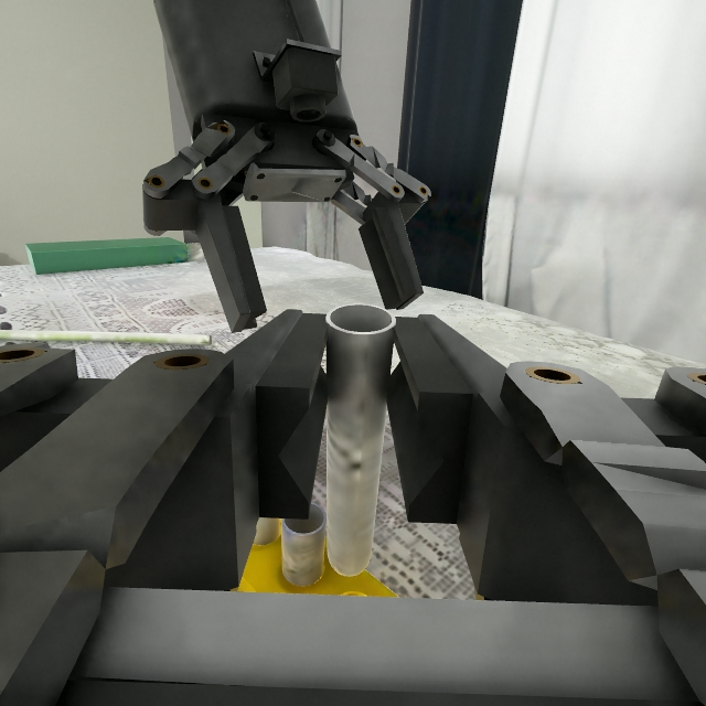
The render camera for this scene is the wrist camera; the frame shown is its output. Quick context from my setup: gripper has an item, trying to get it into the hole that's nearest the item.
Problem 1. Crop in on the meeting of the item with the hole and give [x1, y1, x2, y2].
[230, 410, 510, 690]
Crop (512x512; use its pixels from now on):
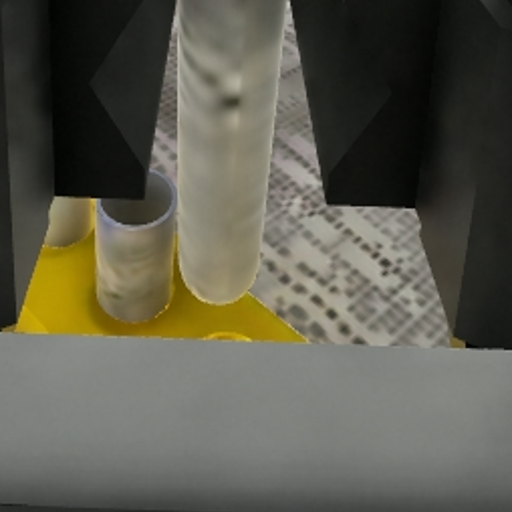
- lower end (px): (218, 276)
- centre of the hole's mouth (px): (227, 371)
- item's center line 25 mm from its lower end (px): (222, 193)
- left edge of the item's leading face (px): (185, 273)
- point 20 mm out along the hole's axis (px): (232, 299)
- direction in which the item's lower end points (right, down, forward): [-0.04, 0.86, 0.51]
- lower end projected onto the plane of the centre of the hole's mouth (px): (214, 338)
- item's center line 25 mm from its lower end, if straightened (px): (224, 178)

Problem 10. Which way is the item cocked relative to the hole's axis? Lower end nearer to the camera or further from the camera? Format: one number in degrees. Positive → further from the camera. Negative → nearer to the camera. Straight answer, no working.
+8

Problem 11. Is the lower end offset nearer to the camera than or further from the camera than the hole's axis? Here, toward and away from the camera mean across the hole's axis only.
further

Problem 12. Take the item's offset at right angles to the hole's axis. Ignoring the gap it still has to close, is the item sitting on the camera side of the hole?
No
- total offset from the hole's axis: 7.3 mm
